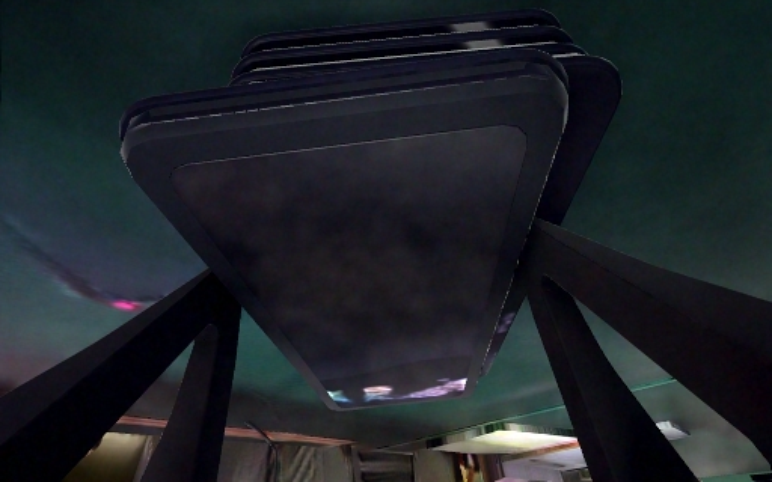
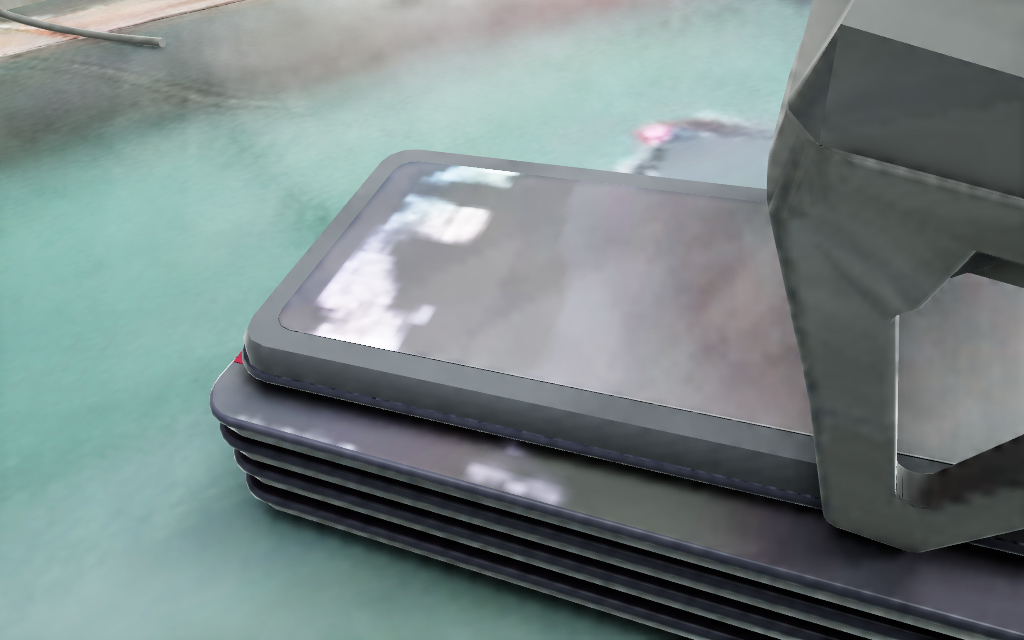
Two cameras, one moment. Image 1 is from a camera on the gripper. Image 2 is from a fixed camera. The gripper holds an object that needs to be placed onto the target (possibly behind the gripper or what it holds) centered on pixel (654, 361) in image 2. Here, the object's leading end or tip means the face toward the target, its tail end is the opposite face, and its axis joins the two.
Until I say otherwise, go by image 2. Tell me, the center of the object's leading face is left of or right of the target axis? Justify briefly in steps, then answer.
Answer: Leading end at (686, 318), target at (654, 361)
Gap along the axis ≈ 2.7 mm
Pushed straight on, it lands at (685, 328)
Its miss has a component of 30.1 px right
Scale that way ≈ 5.2 px/mm
Offset = 30.1 / 5.2 = 5.8 mm
Final answer: right
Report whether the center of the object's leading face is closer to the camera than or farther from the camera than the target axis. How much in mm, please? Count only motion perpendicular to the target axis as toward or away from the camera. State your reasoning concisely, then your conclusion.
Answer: Image 2: leading end at (686, 318), target at (654, 361)
Image 1: leading end at (385, 316), target at (415, 312)
Let g be the gap along the axis, d the offset away from image 2's camera, and s the offset to the right in image 2
s ≈ 5.8 mm
In image 2 it looks 8.5 mm out along the axis: 0.71 g + 0.71 d - 0.02 s = 8.5
In image 1 it looks -10.4 mm across the axis (right is positive): -0.99 d - 0.17 s = -10.4
Solving: g = 2.6 mm, d = 9.5 mm
Final answer: 9.5 mm farther
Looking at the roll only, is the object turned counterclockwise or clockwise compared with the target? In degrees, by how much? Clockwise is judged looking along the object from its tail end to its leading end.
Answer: 2° counterclockwise
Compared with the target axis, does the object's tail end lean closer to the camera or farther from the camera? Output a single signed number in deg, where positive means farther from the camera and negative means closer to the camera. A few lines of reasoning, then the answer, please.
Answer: If it were straight, the object would be seen about 48° from end-on
It's seen about 47° from end-on
Its tail end leans 48 - 47 = 1° closer to the camera, so its leading end points farther from the camera
Final answer: -1
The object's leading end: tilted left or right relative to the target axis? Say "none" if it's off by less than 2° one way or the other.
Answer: none
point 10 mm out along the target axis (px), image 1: (418, 339)
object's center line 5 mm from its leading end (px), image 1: (386, 330)
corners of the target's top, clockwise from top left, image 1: (185, 94), (650, 53), (486, 379), (344, 389)
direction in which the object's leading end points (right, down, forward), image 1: [-0.07, -0.77, 0.63]
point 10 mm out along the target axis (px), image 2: (655, 322)
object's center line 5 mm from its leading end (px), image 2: (687, 299)
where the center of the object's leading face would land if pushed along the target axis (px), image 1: (384, 309)
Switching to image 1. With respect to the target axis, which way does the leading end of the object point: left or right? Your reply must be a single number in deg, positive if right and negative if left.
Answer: -1
